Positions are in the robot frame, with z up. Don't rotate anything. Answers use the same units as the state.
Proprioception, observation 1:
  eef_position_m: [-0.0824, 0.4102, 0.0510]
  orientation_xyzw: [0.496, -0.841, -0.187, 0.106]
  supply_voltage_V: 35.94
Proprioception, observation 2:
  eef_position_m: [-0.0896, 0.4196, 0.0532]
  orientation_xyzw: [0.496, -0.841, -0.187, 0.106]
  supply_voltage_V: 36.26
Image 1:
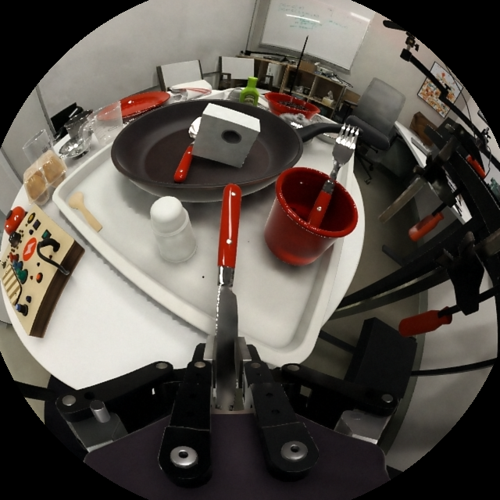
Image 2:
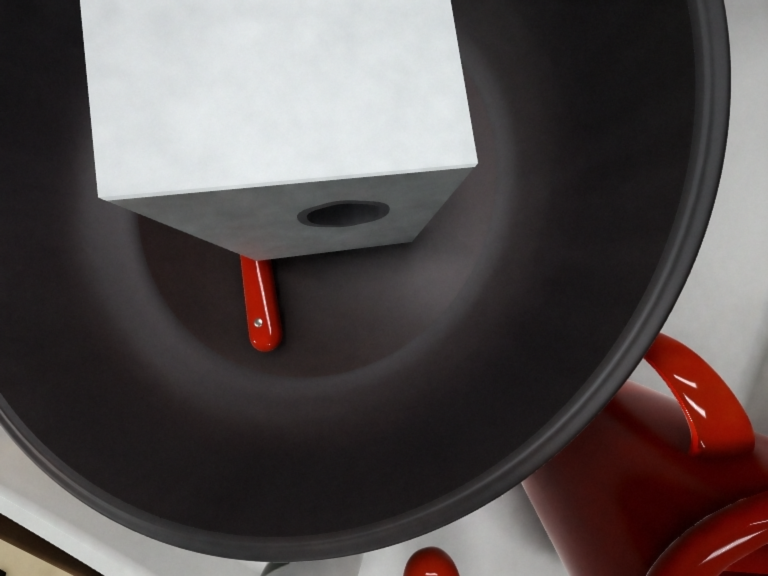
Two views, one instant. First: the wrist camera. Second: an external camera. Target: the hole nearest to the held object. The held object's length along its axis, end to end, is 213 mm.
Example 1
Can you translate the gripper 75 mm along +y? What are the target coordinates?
[-0.0896, 0.4946, 0.0532]
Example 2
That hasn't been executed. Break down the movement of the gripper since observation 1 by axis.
[-0.0072, 0.0094, 0.0022]
